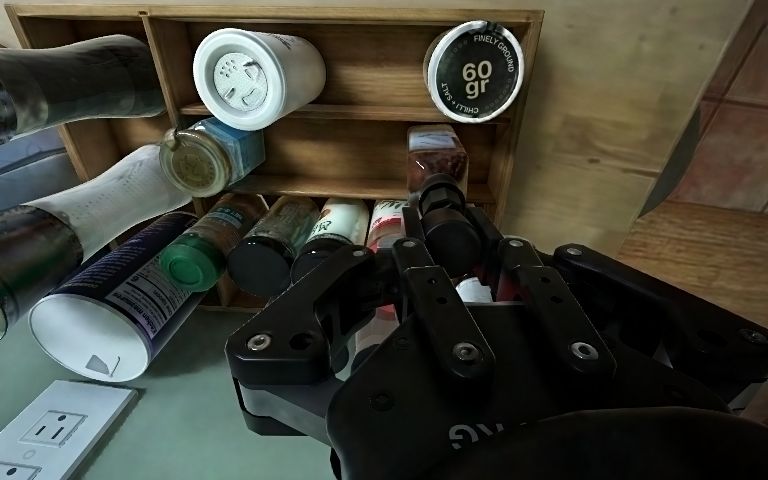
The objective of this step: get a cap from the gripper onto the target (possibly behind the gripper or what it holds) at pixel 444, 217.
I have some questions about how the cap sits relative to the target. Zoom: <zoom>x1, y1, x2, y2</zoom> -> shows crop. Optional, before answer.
<zoom>390, 200, 490, 300</zoom>
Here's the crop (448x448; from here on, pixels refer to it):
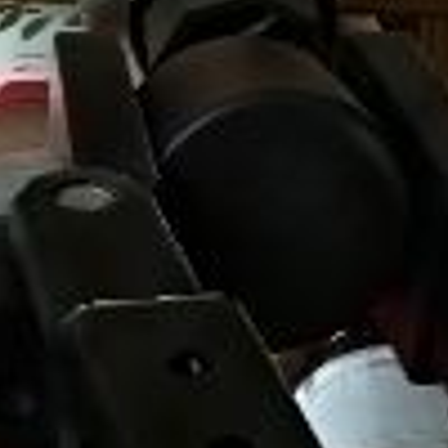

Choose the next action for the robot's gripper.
Tilt the cap's rear end 7 degrees to the left and 6 degrees further from the camera, pivoting on its leading end. Move the cap 0.24 cm to the right. Then push it straight on.

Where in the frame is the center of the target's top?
(242, 79)

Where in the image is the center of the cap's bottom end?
(234, 154)

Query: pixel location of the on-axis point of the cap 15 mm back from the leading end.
(264, 208)

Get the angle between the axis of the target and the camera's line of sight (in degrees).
26 degrees

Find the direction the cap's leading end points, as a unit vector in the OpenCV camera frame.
[-0.03, -0.36, 0.93]

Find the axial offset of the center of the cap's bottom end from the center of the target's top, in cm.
1.74 cm

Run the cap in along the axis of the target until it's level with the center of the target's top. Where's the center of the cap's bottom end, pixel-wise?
(221, 83)

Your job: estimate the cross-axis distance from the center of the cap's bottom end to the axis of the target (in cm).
0.24 cm
